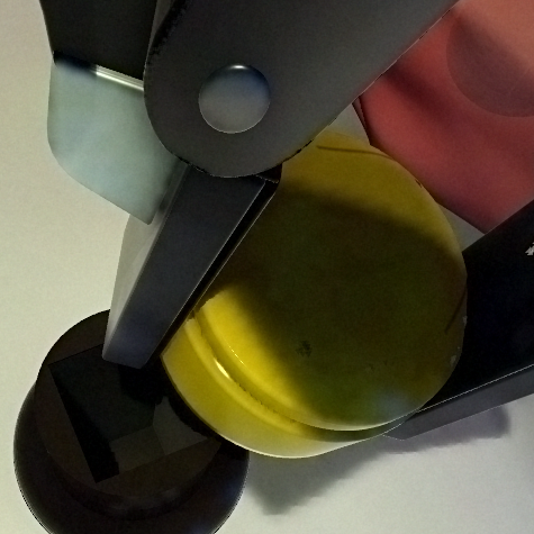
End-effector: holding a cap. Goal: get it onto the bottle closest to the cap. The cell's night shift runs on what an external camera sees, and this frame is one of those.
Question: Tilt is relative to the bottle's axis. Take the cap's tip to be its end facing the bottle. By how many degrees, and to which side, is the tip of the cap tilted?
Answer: 13.0° to the left

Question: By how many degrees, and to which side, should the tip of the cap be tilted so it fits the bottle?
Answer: 13.0° to the right

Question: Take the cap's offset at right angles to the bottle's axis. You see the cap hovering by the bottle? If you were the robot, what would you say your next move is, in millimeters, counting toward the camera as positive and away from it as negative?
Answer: +15.6 mm

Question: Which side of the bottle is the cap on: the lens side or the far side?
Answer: the far side
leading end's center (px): x=279, y=327
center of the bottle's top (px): x=133, y=398
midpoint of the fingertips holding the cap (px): x=264, y=342
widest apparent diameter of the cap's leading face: 268 px
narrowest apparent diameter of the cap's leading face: 226 px
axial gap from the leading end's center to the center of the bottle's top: 5.8 mm
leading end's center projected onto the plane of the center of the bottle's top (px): x=269, y=345
